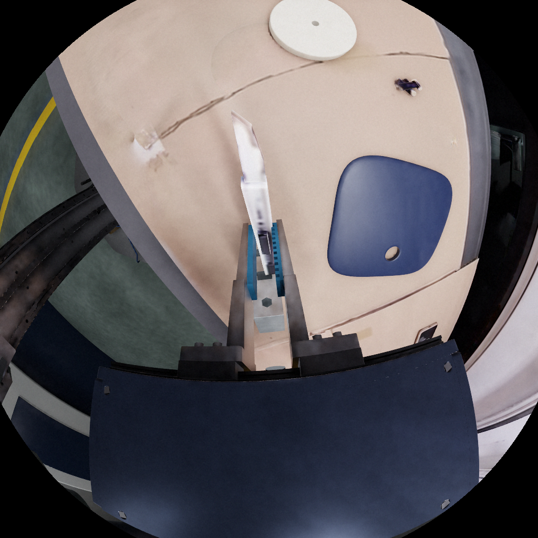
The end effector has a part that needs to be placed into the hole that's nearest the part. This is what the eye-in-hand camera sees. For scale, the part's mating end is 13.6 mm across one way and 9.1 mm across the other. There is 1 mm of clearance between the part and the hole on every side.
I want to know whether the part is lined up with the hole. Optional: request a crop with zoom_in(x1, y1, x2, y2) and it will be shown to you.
zoom_in(220, 220, 320, 320)
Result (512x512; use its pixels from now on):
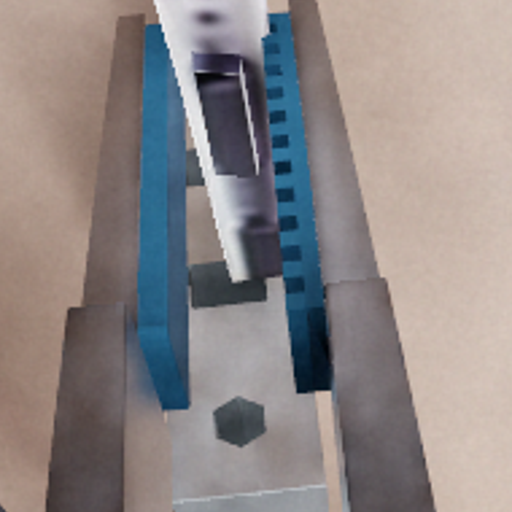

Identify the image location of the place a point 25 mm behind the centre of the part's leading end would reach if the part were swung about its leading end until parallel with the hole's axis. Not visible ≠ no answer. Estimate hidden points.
(253, 180)

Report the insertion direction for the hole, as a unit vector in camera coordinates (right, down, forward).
[0.09, 0.58, 0.81]

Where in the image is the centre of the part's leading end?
(263, 260)

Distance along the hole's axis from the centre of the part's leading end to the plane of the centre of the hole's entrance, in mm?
5.7 mm

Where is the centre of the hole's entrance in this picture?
(227, 282)

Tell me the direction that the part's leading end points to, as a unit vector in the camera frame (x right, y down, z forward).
[0.07, 0.37, 0.93]

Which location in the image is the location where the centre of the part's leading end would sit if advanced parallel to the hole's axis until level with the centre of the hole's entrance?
(266, 276)

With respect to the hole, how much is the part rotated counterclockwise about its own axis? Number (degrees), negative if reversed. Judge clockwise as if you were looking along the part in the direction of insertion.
-1.1

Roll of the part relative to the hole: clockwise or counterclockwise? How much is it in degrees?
1.1° clockwise

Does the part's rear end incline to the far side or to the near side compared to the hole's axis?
near side

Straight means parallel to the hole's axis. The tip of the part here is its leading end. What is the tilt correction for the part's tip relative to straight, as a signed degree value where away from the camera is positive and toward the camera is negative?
-14.1°

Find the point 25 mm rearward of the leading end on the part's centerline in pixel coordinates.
(255, 209)

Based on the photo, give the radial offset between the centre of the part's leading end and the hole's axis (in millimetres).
7.9
